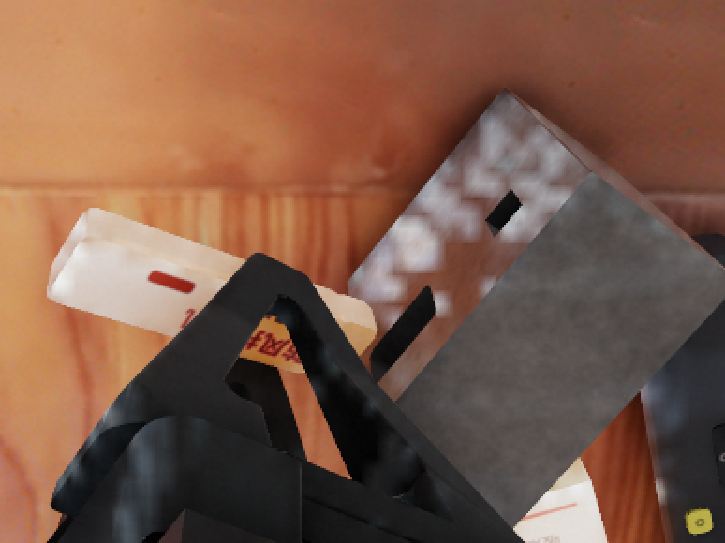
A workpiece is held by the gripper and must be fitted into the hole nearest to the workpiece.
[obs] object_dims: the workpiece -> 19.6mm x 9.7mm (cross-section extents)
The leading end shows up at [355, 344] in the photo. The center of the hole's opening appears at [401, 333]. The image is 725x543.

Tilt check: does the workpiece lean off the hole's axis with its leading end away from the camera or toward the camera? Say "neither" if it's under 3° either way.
away
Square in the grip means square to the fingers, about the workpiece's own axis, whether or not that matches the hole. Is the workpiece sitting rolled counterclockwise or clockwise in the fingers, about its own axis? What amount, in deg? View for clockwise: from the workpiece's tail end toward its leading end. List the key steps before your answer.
Across its leading end, its midline runs from [334, 369] to [377, 318]
Square in the fingers, that would run from [334, 369] to [377, 318]
So it's rolled about 0°
So: 0°
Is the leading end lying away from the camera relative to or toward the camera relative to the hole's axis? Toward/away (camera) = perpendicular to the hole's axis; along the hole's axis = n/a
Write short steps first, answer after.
Leading end at [355, 344], hole at [401, 333]
Gap along the axis ≈ 5.6 mm
Pushed straight in, it lands at [374, 356]
Its miss has a component of 12.2 px away from the camera
Scale that way ≈ 1.67 px/mm
Offset = 12.2 / 1.67 = 7.3 mm
So: away
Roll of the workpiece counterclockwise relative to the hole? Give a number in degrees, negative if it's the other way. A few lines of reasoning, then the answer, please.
Across its leading end, its midline runs from [334, 369] to [377, 318]
Matched to the hole, that would run from [335, 374] to [375, 313]
So it's rolled about 9° clockwise
So: -9
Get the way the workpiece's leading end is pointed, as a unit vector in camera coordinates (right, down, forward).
[0.83, 0.40, 0.39]
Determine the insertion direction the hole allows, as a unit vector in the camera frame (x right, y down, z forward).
[0.80, 0.58, 0.14]
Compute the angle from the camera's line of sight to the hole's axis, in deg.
67°
